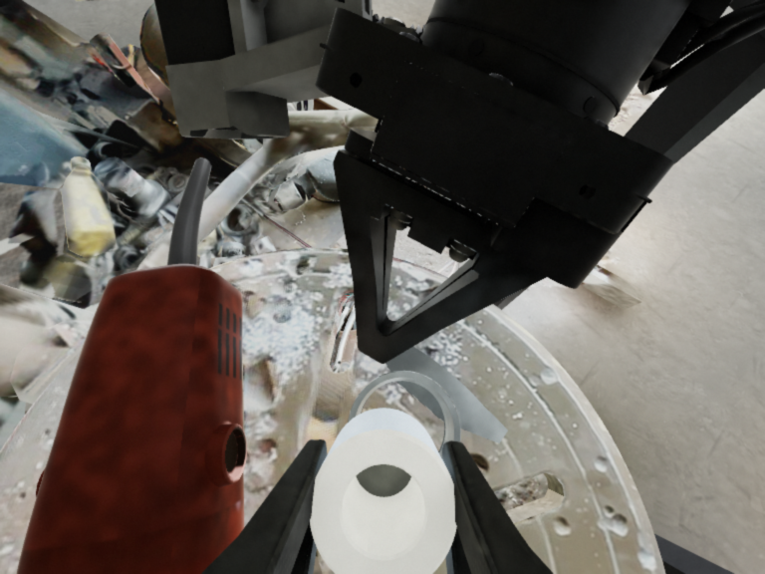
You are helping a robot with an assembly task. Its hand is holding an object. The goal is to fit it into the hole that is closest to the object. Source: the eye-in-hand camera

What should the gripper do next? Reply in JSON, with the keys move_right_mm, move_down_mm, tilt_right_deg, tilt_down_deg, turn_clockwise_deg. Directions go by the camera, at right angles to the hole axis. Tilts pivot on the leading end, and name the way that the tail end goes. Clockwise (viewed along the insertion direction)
{"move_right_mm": 6.9, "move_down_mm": -9.8, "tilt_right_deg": -1, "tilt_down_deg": -9, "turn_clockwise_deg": 0}

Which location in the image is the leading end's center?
[383, 463]

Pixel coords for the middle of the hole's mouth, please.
[403, 429]

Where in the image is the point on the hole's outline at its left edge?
[353, 429]

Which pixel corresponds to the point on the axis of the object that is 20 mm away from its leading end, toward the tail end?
[383, 488]

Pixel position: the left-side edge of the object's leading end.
[330, 463]

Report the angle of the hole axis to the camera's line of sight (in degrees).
4°

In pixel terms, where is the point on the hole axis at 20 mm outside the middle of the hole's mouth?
[406, 433]

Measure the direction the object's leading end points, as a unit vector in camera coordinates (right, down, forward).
[0.01, 0.18, 0.98]

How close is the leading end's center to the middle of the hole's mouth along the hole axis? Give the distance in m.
Unclear when looking along the axis: roughly 0.0000 to 0.0130 m. A side view would help.

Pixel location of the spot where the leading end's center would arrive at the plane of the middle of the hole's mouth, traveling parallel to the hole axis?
[384, 460]
